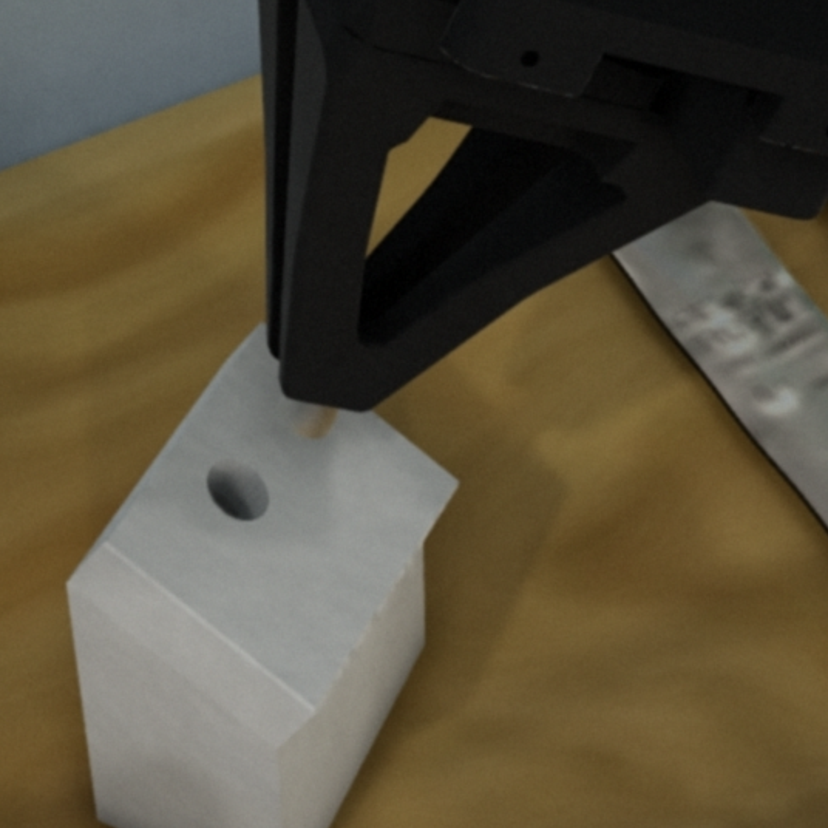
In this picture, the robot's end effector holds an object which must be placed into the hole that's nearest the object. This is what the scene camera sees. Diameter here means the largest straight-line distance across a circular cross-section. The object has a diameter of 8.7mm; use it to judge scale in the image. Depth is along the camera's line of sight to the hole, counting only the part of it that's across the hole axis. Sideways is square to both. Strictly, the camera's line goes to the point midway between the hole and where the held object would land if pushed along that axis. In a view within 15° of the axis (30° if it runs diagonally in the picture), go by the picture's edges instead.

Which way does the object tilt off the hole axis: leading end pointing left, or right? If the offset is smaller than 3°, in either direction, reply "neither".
right
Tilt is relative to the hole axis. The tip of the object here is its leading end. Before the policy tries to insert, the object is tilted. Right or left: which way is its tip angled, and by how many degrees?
Right, 12 degrees
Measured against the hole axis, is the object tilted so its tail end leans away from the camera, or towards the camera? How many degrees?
away, 9°
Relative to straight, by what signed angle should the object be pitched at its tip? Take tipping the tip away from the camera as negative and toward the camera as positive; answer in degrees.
-9°
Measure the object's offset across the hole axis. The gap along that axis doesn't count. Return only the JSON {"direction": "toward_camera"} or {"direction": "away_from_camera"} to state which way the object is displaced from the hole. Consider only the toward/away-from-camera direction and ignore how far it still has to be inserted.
{"direction": "away_from_camera"}
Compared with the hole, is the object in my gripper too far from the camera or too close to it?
It's too far from the camera.
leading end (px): (303, 417)
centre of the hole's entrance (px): (238, 490)
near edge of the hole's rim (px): (220, 508)
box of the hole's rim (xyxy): [207, 459, 268, 520]
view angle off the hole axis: 43°
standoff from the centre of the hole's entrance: 13 mm
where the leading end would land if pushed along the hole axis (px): (261, 461)
